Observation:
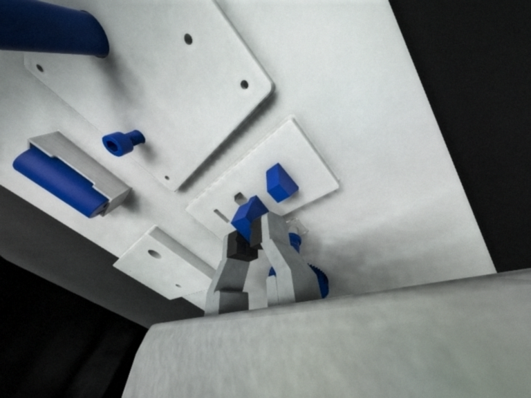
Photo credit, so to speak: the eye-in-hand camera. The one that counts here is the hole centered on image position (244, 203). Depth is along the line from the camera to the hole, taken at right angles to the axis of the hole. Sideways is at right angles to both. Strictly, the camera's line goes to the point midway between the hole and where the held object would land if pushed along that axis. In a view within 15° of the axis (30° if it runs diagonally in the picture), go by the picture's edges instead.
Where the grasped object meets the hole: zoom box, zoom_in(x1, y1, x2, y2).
zoom_in(220, 180, 320, 280)
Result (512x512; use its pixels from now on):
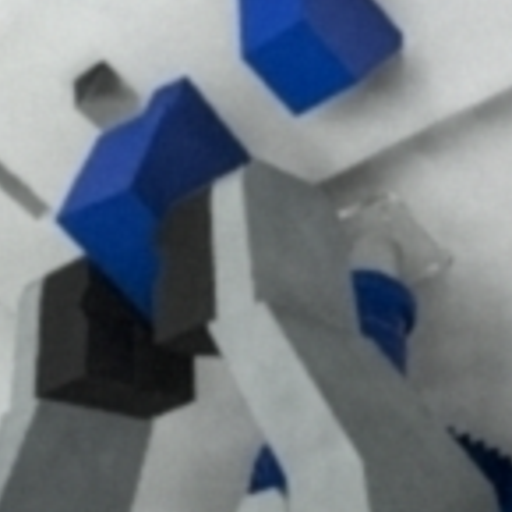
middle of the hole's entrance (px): [127, 120]
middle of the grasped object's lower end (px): [198, 128]
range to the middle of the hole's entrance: 13.0 cm
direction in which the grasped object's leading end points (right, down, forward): [0.21, -0.59, 0.78]
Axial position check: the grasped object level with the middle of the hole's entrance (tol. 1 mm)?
yes
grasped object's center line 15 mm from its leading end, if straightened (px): [168, 200]
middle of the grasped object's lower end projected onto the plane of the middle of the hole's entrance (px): [199, 126]
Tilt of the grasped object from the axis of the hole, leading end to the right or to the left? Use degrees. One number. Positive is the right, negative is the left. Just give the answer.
-1
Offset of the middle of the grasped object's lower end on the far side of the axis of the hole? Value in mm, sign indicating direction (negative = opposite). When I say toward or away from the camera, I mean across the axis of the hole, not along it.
-5.1
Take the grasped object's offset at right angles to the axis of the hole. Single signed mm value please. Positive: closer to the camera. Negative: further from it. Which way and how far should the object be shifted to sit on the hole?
-5.1
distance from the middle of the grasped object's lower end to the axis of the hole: 11.0 mm
